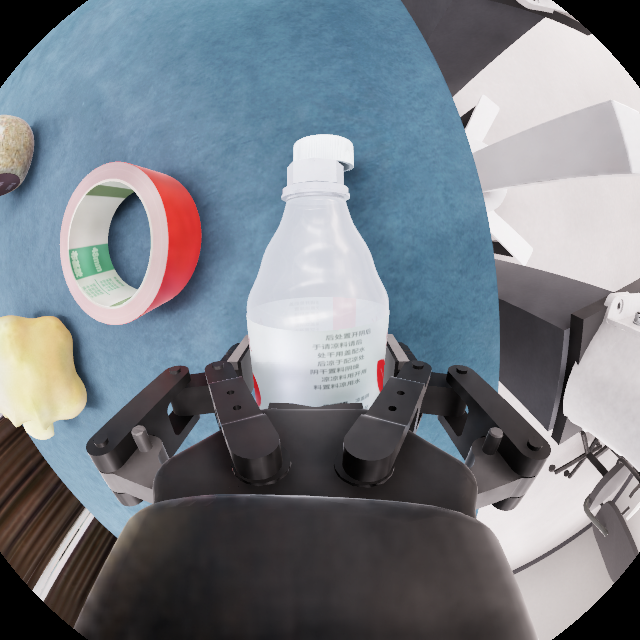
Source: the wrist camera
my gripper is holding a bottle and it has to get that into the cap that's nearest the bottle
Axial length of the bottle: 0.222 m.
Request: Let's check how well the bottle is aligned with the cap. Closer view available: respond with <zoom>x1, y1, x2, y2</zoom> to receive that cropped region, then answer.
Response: <zoom>140, 110, 420, 390</zoom>
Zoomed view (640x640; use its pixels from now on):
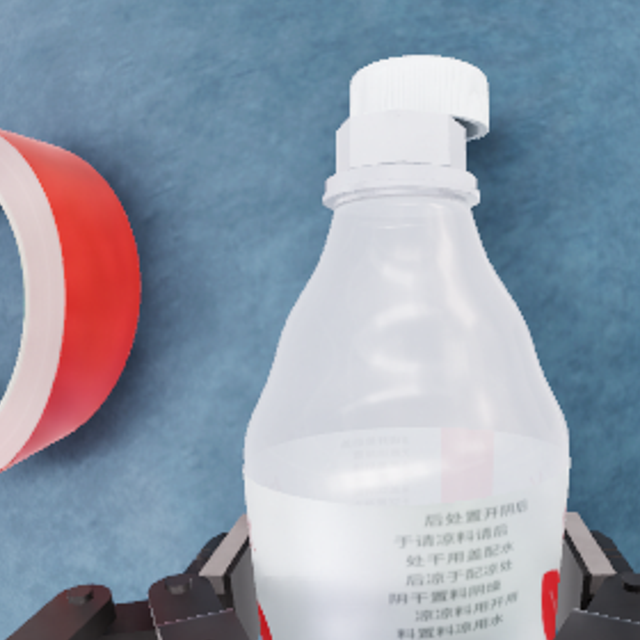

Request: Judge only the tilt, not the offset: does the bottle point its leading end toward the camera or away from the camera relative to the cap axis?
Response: Away

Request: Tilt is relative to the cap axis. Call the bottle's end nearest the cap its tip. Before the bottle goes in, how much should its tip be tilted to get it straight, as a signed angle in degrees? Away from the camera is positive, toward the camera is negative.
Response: -3°

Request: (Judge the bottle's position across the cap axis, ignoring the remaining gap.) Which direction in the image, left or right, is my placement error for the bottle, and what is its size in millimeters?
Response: Left, 4.2 mm

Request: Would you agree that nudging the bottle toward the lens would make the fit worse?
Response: Yes

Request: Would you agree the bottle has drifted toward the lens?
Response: Yes
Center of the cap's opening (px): (419, 130)
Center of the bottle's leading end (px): (400, 128)
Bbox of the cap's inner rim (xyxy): [359, 115, 480, 143]
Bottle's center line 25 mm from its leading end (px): (402, 243)
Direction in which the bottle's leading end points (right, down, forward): [-0.02, -0.97, -0.26]
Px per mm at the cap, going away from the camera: 1.0
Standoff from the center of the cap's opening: 3.1 mm
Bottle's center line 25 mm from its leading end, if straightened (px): (402, 244)
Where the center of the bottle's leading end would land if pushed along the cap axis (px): (400, 114)
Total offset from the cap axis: 15.6 mm
